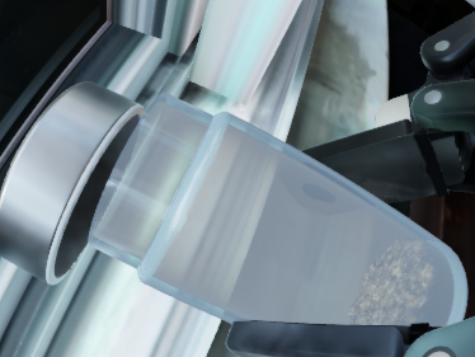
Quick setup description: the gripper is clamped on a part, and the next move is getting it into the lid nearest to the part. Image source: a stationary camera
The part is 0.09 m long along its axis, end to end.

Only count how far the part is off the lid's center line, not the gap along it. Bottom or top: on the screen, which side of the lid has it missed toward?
top
